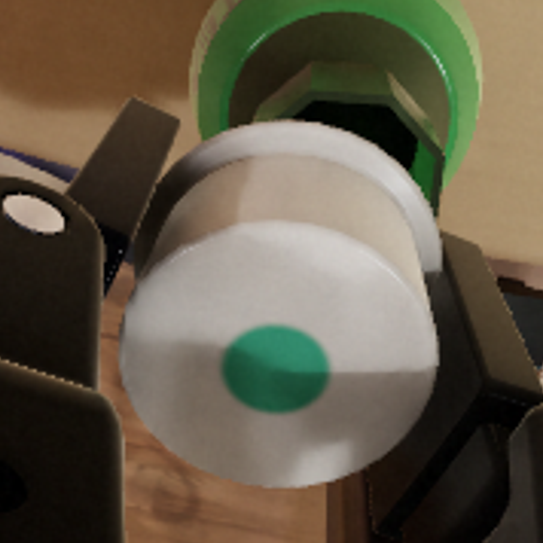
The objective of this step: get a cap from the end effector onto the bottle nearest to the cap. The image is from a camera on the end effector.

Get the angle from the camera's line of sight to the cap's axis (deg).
25°

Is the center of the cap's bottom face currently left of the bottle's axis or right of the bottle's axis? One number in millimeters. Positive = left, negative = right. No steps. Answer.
7

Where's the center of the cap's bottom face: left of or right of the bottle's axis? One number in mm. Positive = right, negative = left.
-7

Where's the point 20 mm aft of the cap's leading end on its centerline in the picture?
(276, 351)

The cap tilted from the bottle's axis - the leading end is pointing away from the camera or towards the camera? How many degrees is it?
0°

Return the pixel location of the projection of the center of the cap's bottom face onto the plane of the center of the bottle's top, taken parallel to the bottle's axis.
(293, 206)

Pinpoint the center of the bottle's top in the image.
(344, 187)

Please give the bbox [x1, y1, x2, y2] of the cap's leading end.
[135, 118, 439, 391]

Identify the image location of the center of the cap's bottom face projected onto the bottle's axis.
(347, 242)

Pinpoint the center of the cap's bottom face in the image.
(286, 265)

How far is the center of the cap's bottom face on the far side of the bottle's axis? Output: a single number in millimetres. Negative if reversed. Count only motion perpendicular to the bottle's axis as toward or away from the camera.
3

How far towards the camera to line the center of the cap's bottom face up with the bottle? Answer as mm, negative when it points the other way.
3
